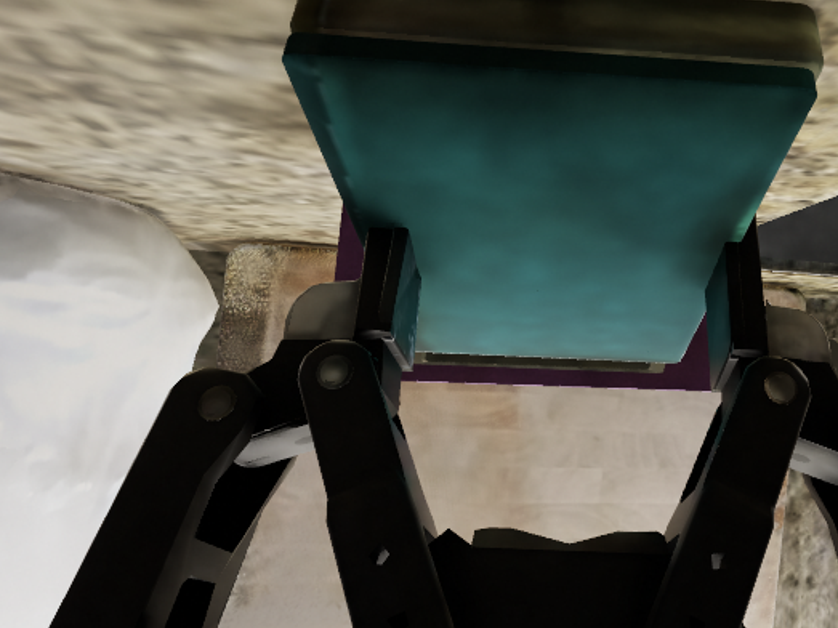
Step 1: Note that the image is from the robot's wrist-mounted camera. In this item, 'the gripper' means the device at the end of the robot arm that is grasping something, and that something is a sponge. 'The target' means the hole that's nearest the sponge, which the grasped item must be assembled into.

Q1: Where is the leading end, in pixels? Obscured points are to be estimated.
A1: (549,330)

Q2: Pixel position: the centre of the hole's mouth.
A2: (543,336)

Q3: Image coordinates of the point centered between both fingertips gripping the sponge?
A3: (567,177)

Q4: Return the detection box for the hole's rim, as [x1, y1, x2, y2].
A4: [420, 301, 659, 370]

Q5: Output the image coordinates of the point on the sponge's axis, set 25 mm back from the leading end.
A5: (551,293)

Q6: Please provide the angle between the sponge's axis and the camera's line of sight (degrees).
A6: 22°

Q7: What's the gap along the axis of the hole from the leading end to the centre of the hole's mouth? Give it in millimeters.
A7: Can't tell exactly from nearly end-on: roughly 32 to 57 mm. A look from the side would help.

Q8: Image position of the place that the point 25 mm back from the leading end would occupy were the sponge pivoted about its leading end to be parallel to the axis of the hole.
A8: (552,325)

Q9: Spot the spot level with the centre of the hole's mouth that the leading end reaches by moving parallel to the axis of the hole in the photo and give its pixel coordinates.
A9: (545,335)

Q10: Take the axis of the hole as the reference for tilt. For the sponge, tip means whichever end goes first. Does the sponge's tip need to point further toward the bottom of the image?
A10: No

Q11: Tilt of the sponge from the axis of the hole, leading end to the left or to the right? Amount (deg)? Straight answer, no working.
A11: right, 1°

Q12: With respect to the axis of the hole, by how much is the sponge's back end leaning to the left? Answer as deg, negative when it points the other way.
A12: 1

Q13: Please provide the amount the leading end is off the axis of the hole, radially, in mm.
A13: 1 mm
